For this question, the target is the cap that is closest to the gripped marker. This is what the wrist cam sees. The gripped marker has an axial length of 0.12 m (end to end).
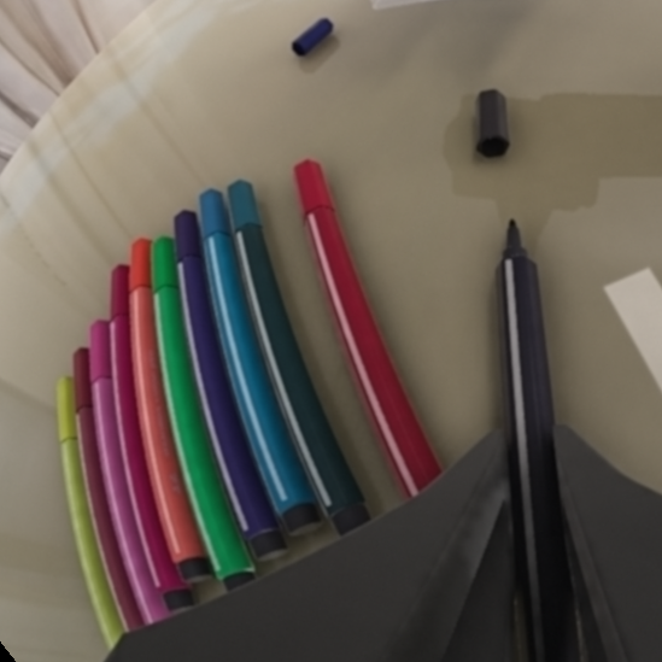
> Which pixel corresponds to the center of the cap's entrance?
(492,146)
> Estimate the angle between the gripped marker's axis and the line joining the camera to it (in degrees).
46
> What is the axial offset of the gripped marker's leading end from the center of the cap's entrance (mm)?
31
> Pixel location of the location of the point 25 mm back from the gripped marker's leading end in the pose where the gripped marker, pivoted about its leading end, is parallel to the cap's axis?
(518,296)
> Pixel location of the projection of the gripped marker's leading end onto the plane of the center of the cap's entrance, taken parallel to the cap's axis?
(505,144)
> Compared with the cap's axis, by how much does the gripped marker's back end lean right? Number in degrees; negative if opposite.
0
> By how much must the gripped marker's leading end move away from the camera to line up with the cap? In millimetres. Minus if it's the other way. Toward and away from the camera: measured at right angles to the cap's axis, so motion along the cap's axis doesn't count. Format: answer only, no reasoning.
+1
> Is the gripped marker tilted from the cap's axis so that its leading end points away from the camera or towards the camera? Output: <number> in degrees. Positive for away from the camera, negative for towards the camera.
+6
